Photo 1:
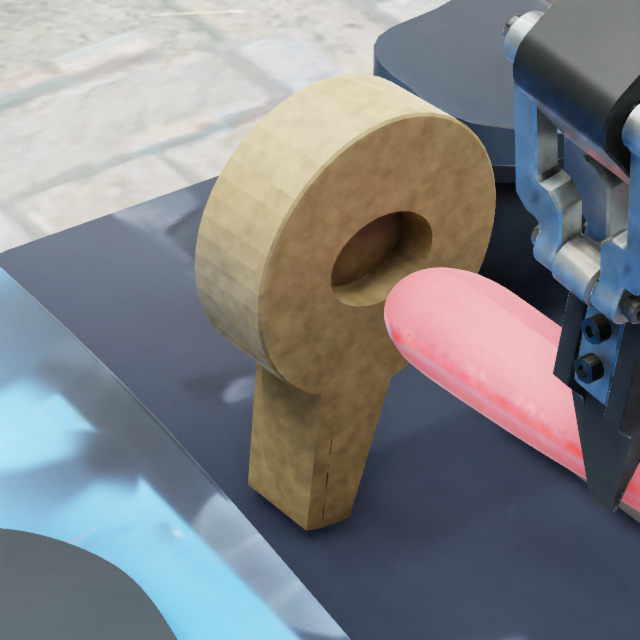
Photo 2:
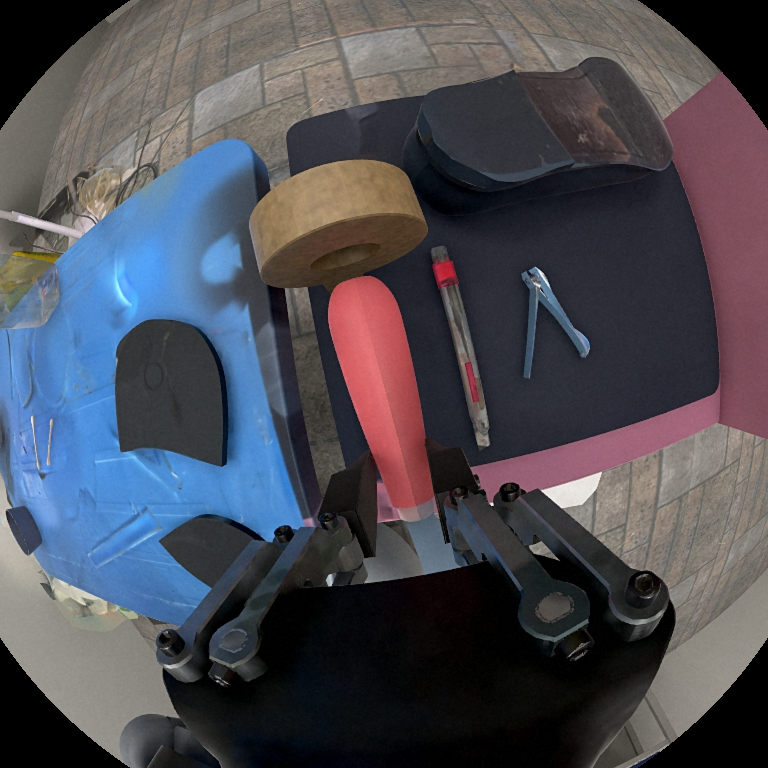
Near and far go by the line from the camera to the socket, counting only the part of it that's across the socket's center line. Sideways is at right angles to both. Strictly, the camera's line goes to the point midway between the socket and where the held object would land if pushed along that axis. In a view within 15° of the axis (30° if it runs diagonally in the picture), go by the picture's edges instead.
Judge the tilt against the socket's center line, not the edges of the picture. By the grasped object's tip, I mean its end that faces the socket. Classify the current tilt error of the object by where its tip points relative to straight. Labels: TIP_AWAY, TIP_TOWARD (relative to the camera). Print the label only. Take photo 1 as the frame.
TIP_AWAY
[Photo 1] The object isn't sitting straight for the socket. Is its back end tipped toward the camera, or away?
Toward
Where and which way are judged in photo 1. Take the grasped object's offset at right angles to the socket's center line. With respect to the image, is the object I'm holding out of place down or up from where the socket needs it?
down
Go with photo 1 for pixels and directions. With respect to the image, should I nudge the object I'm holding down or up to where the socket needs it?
up
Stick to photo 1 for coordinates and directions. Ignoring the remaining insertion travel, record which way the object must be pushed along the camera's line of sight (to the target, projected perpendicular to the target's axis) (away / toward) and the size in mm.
Toward, 3 mm
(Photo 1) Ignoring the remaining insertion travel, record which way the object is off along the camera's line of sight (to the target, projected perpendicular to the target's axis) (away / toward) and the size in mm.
Away, 3 mm
